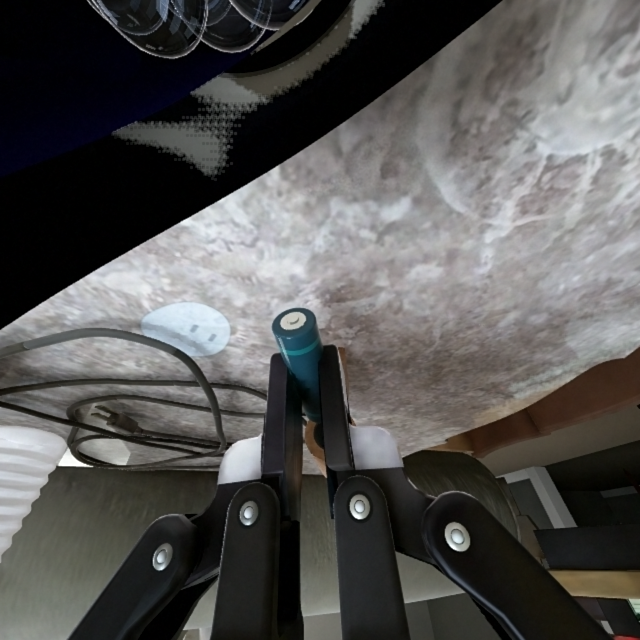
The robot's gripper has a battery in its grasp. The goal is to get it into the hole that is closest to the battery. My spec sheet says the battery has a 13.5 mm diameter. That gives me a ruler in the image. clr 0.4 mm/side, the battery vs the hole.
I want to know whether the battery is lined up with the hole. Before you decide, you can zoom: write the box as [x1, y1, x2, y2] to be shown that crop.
[270, 320, 430, 480]
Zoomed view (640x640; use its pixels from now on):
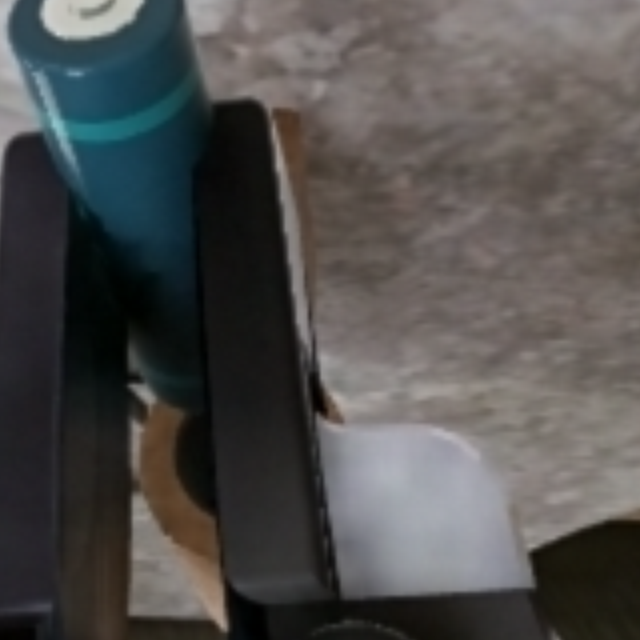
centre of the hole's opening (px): [241, 449]
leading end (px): [203, 354]
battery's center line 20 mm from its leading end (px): [167, 240]
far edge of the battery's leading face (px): [186, 301]
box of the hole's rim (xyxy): [180, 387, 303, 515]
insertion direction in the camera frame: [0.14, 0.66, 0.74]
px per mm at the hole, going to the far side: 8.8
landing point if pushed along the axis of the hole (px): [227, 424]
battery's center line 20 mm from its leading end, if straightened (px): [173, 263]
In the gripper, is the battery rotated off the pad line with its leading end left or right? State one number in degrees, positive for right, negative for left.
0
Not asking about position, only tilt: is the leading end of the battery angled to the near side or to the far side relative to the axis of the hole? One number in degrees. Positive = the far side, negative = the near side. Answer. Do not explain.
-7
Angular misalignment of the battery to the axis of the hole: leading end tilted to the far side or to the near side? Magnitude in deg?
near side, 7°
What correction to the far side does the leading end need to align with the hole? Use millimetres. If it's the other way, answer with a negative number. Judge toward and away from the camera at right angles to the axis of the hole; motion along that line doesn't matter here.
-3
